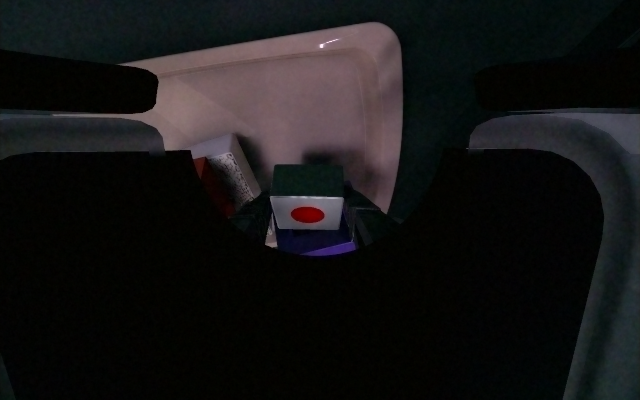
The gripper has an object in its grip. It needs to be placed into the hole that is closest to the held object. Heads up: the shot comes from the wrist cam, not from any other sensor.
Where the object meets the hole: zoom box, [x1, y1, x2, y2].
[220, 150, 380, 310]
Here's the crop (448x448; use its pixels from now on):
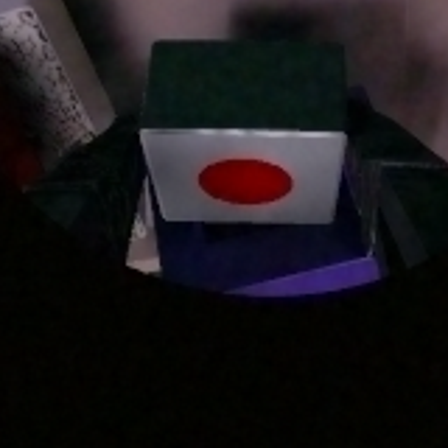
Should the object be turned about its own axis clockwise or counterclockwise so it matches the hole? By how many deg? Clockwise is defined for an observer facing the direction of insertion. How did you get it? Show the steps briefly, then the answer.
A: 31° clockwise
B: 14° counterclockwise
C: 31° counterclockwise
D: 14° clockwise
Across its leading end, its midline runs from (167, 182) to (333, 184)
Matched to the hole, that would run from (168, 199) to (330, 167)
So it's rolled about 14° clockwise
Answer: B
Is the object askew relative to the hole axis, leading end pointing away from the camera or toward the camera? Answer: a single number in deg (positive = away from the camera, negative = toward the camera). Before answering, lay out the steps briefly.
If it were straight, the object would be seen about 30° from end-on
It's seen about 30° from end-on
Its back end leans 30 - 30 = 0°
Answer: 0
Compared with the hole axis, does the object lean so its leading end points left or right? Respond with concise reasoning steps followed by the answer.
Leading end at (250, 183)
30 mm back along its center line: (243, 104)
If it were straight, that would be at (232, 106)
The difference has a component of 10.9 px right
At about 5.28 px/mm, that's 10.9 / 5.28 = 2.1 mm
Its back end leans asin(2.1 / 30) = 4° that way, so its leading end points left
Answer: Left
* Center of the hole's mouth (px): (273, 182)
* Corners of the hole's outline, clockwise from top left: (182, 162), (343, 124), (369, 204), (197, 245)
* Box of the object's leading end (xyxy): [162, 143, 334, 225]
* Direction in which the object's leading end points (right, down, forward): [0.01, 0.55, 0.84]
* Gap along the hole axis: 1.3 mm
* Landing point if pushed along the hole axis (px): (250, 185)
